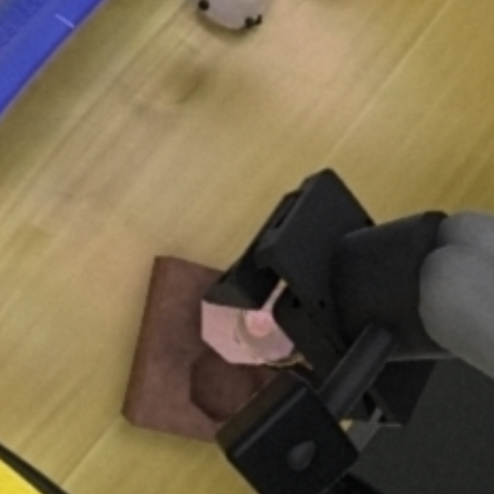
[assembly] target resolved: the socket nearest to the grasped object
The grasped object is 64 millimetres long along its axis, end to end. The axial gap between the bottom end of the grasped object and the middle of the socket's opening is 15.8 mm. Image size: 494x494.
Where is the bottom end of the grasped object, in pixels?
(236, 320)
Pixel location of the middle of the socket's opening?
(226, 381)
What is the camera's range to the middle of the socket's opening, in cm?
38.7 cm
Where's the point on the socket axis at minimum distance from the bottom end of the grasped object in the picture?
(237, 387)
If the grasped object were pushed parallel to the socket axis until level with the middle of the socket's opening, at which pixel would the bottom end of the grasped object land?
(225, 317)
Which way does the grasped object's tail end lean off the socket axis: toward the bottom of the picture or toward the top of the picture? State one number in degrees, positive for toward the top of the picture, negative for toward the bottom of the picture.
+4
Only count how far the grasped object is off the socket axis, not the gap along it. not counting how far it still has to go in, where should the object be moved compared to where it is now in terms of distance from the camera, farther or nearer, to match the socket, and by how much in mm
farther, 14.2 mm
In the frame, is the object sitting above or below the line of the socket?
Above
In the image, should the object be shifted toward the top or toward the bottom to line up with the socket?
Toward the bottom
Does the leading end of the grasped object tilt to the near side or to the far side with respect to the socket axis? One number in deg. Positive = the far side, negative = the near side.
-1
